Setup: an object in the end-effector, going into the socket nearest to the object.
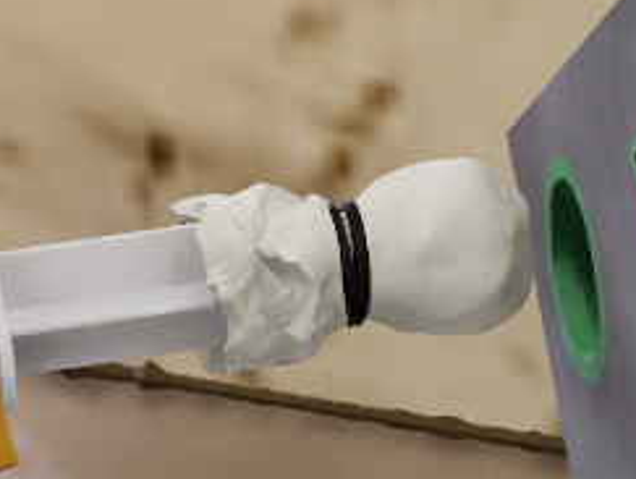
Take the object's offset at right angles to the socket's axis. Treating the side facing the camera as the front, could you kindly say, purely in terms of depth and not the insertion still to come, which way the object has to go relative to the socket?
Toward the front
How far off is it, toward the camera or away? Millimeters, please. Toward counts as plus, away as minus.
-3.7 mm
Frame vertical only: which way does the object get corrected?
Toward the bottom
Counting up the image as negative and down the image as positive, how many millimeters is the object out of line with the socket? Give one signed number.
-4.2 mm
